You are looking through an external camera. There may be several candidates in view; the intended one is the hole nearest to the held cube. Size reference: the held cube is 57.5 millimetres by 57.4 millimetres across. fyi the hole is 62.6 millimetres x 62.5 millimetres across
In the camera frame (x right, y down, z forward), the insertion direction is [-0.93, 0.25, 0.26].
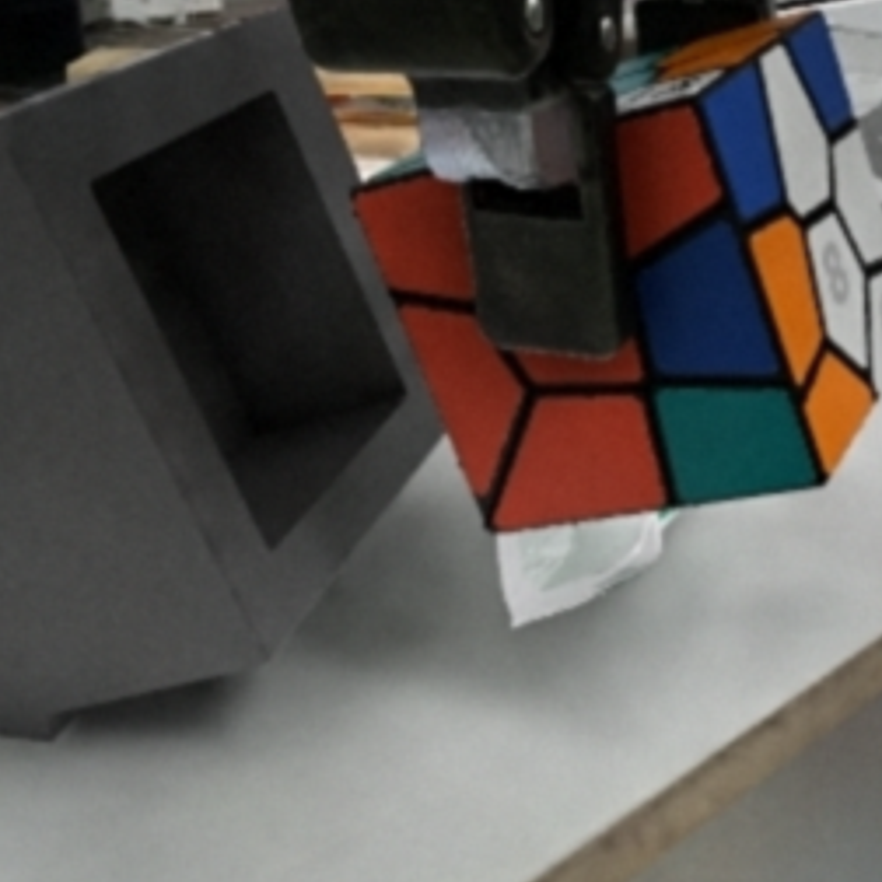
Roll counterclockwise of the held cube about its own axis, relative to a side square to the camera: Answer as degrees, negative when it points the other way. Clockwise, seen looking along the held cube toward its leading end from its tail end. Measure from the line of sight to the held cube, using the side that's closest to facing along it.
15

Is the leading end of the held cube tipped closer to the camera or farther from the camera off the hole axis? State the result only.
Farther

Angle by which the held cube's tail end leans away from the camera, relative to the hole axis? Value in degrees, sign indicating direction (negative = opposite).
-10

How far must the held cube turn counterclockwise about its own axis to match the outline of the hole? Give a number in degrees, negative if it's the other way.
1

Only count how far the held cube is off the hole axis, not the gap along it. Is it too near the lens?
No

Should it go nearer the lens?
Yes

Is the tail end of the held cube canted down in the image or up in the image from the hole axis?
Down
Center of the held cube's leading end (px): x=504, y=301
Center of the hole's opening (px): x=272, y=304
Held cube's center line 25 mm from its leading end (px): x=636, y=272
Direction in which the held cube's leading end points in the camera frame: [-0.89, 0.17, 0.42]
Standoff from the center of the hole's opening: 39.4 mm
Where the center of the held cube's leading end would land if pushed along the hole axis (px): x=298, y=360
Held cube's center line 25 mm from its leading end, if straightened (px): x=644, y=261
